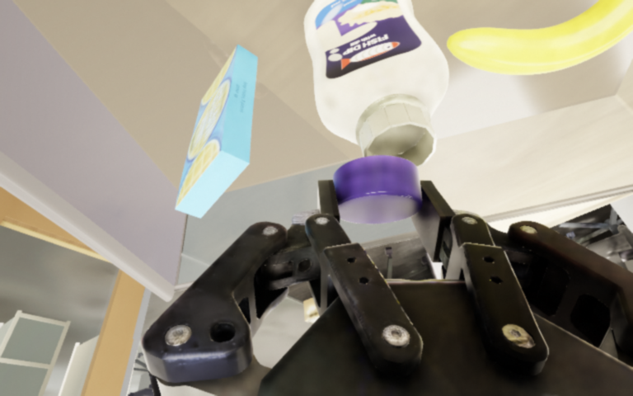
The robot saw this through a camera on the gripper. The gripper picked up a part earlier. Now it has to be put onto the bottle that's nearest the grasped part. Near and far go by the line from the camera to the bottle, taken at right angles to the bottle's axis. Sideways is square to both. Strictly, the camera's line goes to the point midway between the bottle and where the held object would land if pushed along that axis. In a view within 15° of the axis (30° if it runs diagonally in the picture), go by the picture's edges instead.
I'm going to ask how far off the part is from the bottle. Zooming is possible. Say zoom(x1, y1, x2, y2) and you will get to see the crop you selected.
zoom(250, 90, 470, 310)
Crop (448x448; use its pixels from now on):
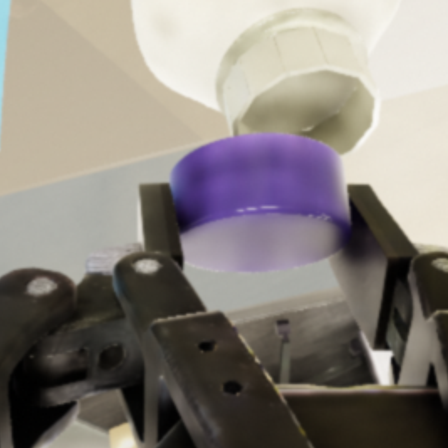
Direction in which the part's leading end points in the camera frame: [-0.01, -0.93, 0.37]
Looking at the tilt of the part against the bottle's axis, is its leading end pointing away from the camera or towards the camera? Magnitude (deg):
15° towards
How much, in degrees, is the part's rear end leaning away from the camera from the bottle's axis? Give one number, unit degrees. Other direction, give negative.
15
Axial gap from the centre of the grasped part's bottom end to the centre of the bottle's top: 1.29 cm
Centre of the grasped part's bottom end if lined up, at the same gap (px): [319, 163]
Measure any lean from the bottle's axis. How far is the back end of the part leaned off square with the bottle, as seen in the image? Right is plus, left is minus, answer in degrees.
-10°
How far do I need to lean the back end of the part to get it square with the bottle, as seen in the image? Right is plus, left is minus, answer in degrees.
10°
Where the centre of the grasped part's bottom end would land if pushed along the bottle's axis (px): [243, 136]
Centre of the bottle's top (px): [306, 125]
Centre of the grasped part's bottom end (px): [253, 175]
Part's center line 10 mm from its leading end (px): [256, 214]
